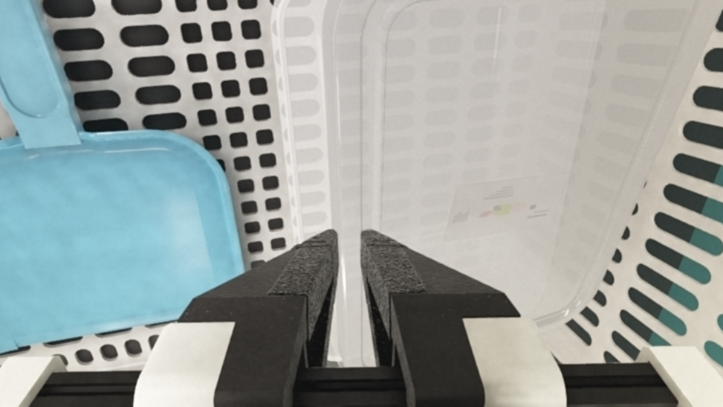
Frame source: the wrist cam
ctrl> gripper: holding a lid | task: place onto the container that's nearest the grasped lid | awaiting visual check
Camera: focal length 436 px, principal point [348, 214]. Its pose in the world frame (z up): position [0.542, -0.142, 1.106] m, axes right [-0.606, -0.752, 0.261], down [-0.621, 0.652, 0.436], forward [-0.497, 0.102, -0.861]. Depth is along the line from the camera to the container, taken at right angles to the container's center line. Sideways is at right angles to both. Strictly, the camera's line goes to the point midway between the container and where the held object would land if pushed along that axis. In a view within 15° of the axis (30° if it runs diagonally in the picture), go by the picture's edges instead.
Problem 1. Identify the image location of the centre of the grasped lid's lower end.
[494, 194]
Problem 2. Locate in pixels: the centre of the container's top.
[441, 189]
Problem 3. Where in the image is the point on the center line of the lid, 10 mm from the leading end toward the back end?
[508, 206]
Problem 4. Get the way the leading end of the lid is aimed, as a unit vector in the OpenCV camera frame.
[-0.32, -0.55, 0.77]
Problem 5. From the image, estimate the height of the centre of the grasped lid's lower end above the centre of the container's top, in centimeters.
1.95
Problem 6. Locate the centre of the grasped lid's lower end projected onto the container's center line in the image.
[461, 206]
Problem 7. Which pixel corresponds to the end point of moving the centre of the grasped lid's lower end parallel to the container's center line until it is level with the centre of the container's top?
[472, 178]
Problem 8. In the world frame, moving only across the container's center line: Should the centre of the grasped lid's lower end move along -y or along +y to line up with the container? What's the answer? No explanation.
+y
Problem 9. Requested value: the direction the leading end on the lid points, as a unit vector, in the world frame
[0.15, -0.04, -0.99]
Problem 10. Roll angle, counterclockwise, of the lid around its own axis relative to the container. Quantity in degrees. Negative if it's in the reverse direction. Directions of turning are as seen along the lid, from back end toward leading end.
1.5
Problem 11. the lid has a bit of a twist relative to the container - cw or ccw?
ccw
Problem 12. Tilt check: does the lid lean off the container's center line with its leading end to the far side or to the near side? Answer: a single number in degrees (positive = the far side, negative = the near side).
-8.1
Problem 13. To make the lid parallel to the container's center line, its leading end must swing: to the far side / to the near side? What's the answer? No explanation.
far side
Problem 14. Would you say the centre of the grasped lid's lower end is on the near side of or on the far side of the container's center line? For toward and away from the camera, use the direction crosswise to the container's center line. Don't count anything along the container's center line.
far side
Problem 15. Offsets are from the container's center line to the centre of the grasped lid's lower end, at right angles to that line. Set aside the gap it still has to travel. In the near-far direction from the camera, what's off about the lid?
It's too far from the camera.
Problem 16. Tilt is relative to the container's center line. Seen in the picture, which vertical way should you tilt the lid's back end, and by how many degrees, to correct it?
Up, 3.9°
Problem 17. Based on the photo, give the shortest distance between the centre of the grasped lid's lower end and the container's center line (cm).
1.64
